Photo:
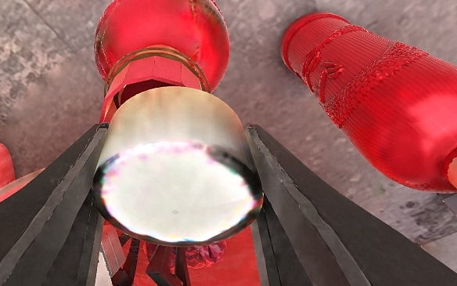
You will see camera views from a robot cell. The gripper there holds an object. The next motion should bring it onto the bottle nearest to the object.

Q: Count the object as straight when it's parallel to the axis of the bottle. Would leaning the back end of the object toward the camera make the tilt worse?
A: No
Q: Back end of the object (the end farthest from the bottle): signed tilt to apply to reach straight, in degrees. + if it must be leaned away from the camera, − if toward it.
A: -9°
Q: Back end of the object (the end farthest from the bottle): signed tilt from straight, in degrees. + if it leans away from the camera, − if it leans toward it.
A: 9°
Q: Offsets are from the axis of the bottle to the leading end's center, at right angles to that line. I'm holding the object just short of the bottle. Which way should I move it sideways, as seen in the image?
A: Left.
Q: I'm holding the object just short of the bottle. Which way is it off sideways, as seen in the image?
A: Right.
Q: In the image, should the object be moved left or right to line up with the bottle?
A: Left
